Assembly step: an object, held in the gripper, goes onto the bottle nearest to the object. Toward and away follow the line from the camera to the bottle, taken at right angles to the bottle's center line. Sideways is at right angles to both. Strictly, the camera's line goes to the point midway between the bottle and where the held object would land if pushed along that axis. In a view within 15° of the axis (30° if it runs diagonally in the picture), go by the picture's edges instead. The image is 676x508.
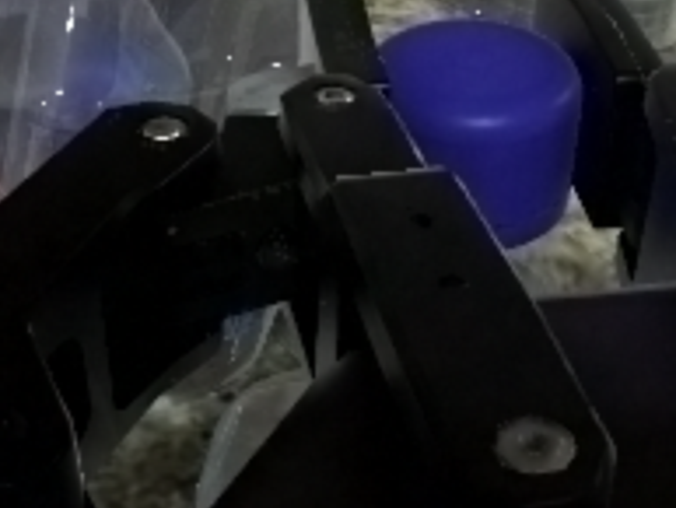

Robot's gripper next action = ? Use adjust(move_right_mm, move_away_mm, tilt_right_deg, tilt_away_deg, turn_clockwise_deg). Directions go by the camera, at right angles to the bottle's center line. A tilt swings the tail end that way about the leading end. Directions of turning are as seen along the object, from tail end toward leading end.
adjust(7.9, 7.7, 13, 8, 0)
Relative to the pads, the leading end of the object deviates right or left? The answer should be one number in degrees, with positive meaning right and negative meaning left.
2
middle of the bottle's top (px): (486, 282)
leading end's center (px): (464, 189)
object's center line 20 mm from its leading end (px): (473, 63)
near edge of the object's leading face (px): (441, 252)
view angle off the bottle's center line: 58°
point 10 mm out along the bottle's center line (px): (508, 228)
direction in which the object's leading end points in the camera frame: [0.04, 0.90, 0.44]
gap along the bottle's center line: 18 mm
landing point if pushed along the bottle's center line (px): (426, 289)
